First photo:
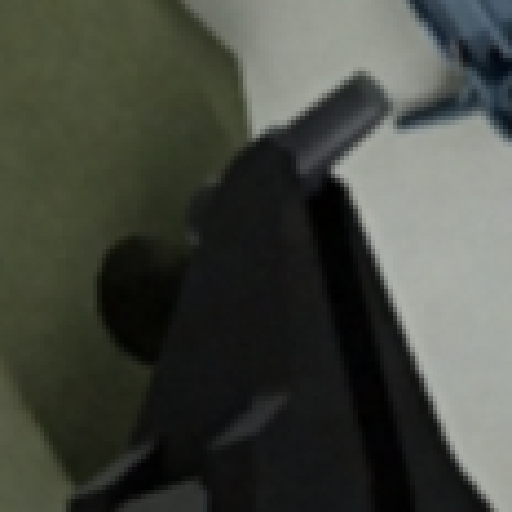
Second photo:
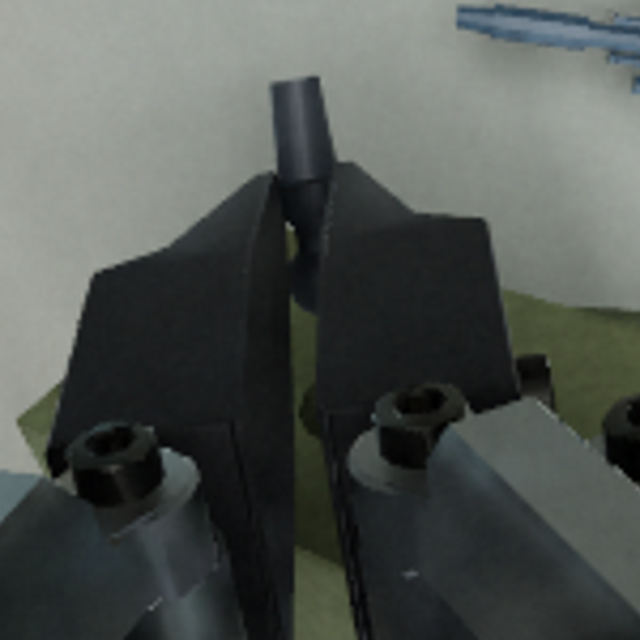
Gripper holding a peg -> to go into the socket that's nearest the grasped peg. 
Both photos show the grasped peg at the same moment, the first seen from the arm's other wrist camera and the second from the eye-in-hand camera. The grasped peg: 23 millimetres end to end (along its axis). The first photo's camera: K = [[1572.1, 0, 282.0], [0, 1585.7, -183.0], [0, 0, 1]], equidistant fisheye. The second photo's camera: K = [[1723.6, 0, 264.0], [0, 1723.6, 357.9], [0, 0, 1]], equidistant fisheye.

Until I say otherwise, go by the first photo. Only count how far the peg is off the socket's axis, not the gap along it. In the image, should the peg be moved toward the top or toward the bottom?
Bottom
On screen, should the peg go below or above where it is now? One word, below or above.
below
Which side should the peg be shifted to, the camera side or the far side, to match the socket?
The camera side, 2 mm.
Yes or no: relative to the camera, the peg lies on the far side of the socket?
Yes
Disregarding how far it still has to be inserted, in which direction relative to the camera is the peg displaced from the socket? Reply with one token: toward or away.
away
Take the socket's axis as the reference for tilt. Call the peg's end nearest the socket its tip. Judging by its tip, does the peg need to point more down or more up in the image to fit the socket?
up
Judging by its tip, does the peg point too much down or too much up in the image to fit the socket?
down
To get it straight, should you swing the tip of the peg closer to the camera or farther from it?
farther
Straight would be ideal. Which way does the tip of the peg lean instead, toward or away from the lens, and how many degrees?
Toward the lens, 21°
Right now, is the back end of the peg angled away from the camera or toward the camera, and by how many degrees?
Away from the camera, 21 degrees
